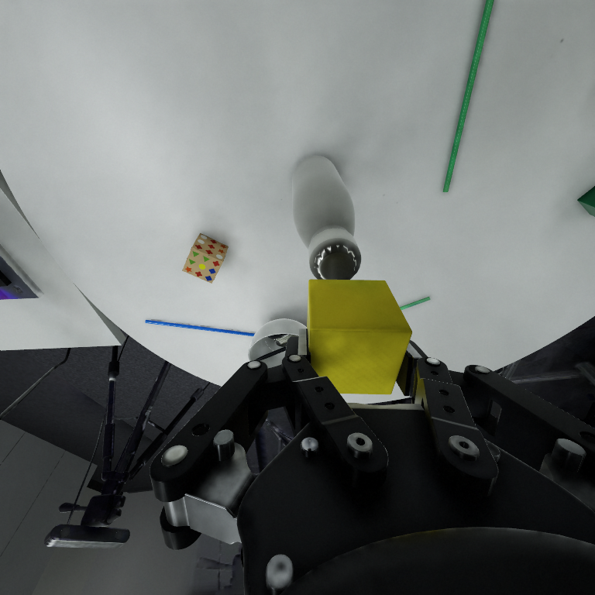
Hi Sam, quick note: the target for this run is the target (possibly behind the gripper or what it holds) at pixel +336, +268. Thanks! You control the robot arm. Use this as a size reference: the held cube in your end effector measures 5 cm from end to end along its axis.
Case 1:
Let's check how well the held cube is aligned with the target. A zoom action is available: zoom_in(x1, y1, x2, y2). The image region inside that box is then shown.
zoom_in(230, 200, 450, 420)
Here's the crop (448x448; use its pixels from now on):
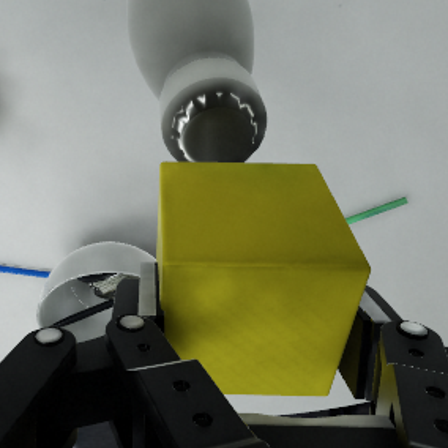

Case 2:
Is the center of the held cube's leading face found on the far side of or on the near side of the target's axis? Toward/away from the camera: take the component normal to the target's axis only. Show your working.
Leading end at (230, 223), target at (216, 139)
Gap along the axis ≈ 42.2 mm
Pushed straight on, it lands at (213, 153)
Its miss has a component of 12.9 px to the far side
Scale that way ≈ 2.06 px/mm
Offset = 12.9 / 2.06 = 6.3 mm
Answer: Far side

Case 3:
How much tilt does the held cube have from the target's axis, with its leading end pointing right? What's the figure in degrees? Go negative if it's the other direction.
1

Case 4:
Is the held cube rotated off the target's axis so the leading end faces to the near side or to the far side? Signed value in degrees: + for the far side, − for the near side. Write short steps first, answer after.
Leading end at (230, 223)
50 mm back along its center line: (254, 337)
If it were straight, that would be at (259, 350)
The difference has a component of 12.6 px to the near side
At about 2.21 px/mm, that's 12.6 / 2.21 = 5.7 mm
Its rear end leans asin(5.7 / 50) = 7° that way, so its leading end points to the far side
Answer: 7

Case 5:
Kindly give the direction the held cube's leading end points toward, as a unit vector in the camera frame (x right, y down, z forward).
[0.02, -0.55, 0.83]

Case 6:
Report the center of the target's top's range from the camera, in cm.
20.9 cm

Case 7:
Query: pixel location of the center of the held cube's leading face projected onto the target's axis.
(234, 208)

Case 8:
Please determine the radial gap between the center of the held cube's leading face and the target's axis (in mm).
6.7 mm
